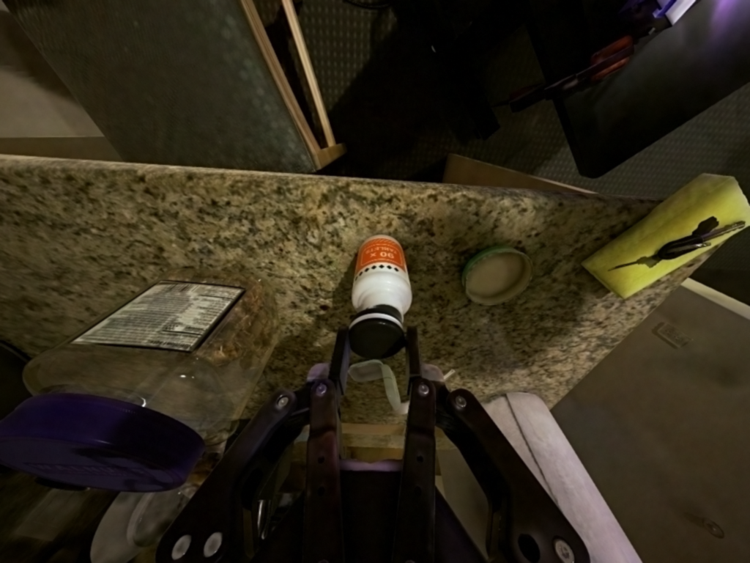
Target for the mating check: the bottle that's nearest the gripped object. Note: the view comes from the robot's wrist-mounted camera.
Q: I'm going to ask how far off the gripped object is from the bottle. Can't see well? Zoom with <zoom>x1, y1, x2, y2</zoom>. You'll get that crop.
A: <zoom>350, 270, 450, 370</zoom>
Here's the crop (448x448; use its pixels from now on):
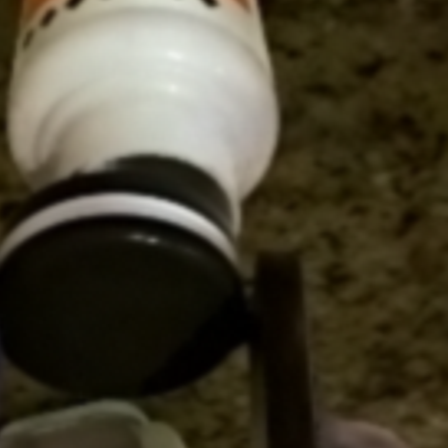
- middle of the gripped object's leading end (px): [116, 258]
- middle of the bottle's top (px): [144, 221]
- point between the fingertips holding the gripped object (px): [117, 286]
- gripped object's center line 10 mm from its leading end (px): [116, 306]
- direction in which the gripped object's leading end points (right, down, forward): [0.00, -0.58, 0.82]
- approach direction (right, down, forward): [0.01, -0.56, 0.83]
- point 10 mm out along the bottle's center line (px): [145, 266]
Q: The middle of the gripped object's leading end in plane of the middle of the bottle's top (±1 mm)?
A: no
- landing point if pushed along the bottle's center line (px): [116, 244]
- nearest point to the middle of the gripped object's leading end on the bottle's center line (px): [144, 235]
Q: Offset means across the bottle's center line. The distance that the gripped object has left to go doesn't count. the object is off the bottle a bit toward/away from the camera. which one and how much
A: away, 5.2 mm
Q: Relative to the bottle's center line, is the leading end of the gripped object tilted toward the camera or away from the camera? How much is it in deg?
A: toward, 1°
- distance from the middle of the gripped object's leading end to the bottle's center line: 7.0 mm
